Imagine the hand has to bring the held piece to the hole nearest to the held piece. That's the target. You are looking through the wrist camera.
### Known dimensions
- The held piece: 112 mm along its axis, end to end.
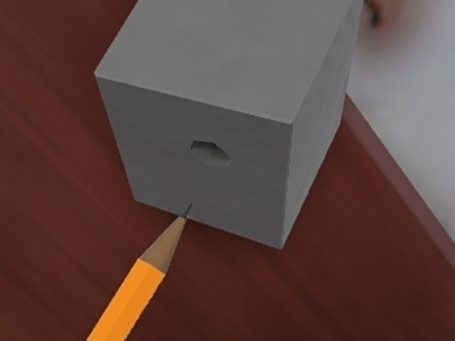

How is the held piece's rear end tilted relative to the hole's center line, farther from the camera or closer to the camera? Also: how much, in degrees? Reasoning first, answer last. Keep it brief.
If it were straight, the held piece would be seen about 64° from end-on
It's seen about 76° from end-on
Its rear end leans 76 - 64 = 12° farther from the camera, so its leading end points closer to the camera
=> 12 degrees farther
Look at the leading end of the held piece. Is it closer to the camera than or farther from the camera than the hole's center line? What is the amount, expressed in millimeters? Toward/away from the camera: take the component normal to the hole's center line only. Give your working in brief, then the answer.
Leading end at (191, 203), hole at (209, 154)
Gap along the axis ≈ 11.9 mm
Pushed straight in, it lands at (213, 161)
Its miss has a component of 4.8 px farther from the camera
Scale that way ≈ 2.29 px/mm
Offset = 4.8 / 2.29 = 2.1 mm
=> 2.1 mm farther
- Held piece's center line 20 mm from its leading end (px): (144, 279)
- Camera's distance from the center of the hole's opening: 14.6 cm
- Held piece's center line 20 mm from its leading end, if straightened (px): (152, 279)
